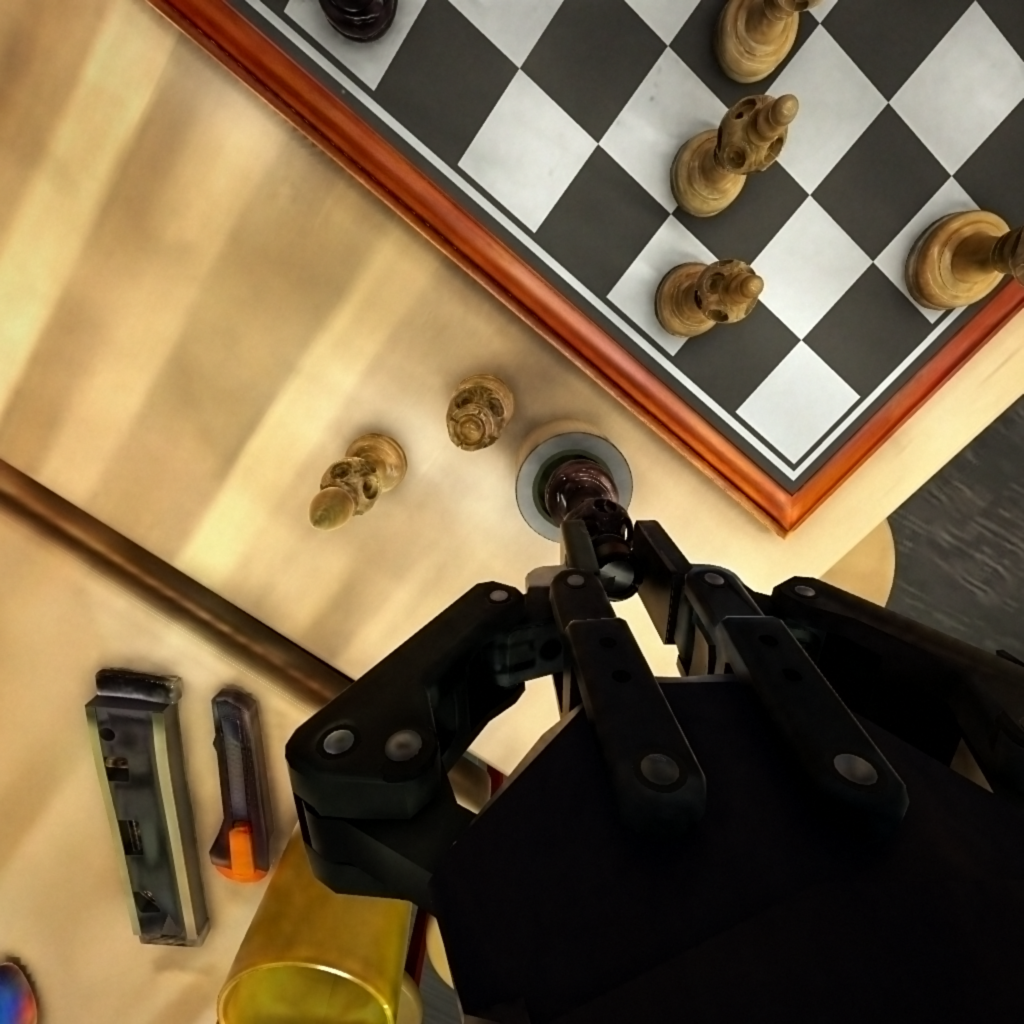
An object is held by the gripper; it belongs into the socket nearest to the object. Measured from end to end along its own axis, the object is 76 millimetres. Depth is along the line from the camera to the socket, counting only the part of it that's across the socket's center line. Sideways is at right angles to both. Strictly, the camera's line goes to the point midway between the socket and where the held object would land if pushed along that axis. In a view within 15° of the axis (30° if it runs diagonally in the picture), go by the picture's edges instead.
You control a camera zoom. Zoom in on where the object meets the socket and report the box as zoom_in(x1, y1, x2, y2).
zoom_in(490, 420, 670, 600)
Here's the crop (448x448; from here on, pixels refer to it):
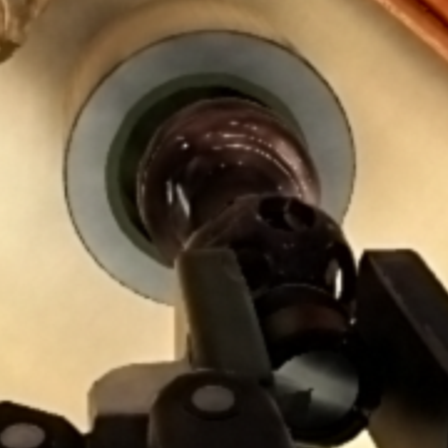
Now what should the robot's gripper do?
Move the object 1.9 mm left. Then guide it straight in.
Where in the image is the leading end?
(224, 183)
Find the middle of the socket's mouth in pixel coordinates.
(209, 175)
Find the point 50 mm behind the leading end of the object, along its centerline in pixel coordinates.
(278, 293)
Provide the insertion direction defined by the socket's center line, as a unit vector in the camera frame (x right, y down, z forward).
[0.00, -0.33, 0.95]
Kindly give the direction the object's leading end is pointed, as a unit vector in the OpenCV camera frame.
[-0.02, -0.33, 0.94]
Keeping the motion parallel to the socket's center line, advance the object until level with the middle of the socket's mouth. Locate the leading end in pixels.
(219, 172)
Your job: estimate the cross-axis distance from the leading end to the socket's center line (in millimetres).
1.9 mm
